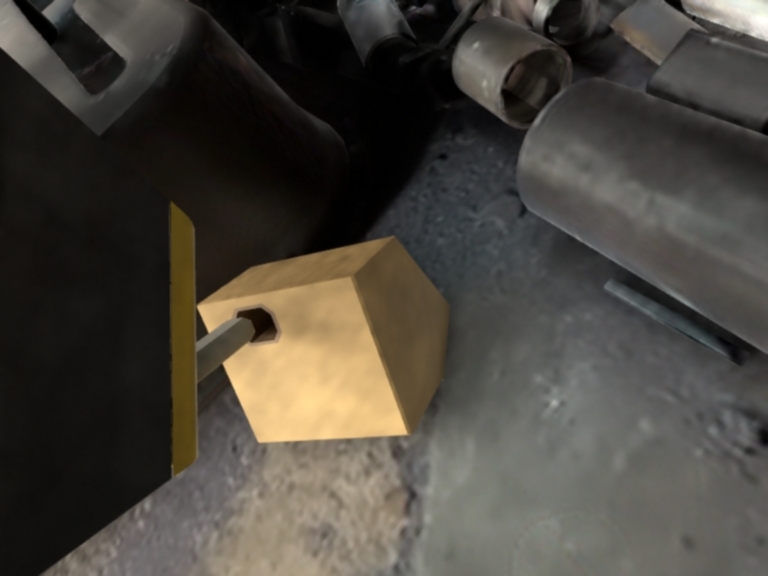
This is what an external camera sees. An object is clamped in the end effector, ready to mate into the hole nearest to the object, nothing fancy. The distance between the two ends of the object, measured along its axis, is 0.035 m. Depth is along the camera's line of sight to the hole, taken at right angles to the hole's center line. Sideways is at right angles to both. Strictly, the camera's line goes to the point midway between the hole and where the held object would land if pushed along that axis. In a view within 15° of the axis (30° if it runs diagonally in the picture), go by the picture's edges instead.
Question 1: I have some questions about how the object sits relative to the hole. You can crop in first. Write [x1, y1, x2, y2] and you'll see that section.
[180, 260, 310, 390]
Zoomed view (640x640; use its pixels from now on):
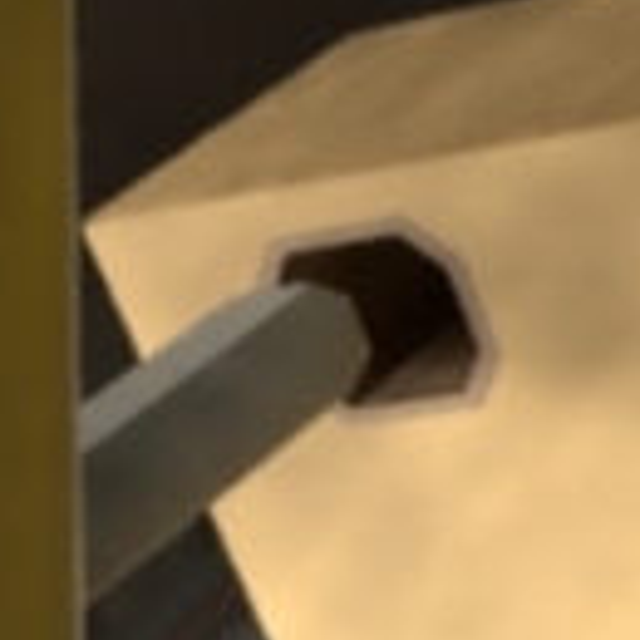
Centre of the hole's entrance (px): x=375, y=323
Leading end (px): x=312, y=328
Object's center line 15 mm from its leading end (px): x=107, y=484
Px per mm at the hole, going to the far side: 15.9
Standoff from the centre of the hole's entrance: 0.0044 m
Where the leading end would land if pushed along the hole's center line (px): x=365, y=284

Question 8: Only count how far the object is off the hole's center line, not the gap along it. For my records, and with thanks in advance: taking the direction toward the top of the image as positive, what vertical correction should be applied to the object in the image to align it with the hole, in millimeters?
-1.7 mm

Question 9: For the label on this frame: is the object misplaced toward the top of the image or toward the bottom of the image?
Top

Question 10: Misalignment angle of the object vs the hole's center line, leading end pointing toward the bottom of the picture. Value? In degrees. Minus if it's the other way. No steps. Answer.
1

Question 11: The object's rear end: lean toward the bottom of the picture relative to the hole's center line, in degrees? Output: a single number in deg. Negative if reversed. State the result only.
-1

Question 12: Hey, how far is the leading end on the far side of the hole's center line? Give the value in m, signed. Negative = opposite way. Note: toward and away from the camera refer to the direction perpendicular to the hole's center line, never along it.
-0.0012

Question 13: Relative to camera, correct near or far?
Far
